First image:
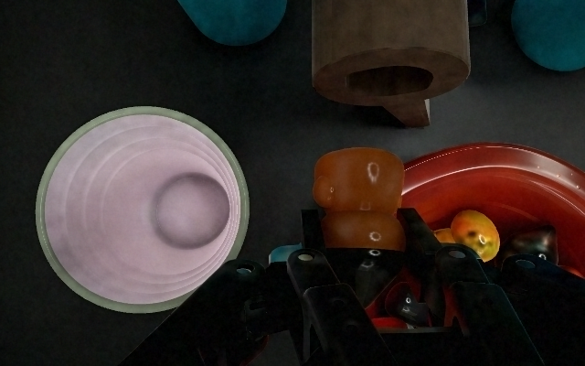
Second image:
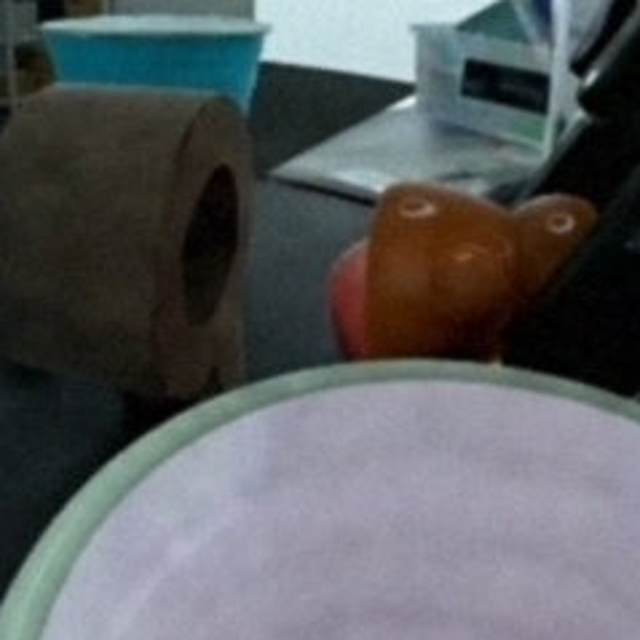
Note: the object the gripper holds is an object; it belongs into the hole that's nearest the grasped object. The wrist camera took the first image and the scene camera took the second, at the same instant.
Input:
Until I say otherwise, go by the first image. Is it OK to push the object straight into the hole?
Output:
Not yet. Swing the object's back end 7 degrees away from the viewer, pivoting on its leading end. Move the object 14 mm to the right and 9 mm away from the viewer. Then push it straight in.
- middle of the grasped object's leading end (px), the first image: (356, 155)
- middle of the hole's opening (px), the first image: (387, 82)
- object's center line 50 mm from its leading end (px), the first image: (359, 278)
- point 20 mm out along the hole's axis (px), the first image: (389, 126)
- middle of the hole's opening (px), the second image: (213, 248)
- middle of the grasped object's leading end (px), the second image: (368, 277)
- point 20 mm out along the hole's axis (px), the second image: (303, 262)
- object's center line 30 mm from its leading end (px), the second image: (530, 289)
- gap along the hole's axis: 35 mm
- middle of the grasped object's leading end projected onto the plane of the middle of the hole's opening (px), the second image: (189, 248)
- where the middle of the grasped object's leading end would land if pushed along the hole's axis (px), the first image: (355, 76)
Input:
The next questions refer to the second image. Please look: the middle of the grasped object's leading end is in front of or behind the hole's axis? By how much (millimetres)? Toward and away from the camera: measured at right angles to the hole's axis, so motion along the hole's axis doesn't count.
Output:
in front, 17 mm
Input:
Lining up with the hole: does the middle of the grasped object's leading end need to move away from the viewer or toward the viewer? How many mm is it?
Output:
away, 17 mm
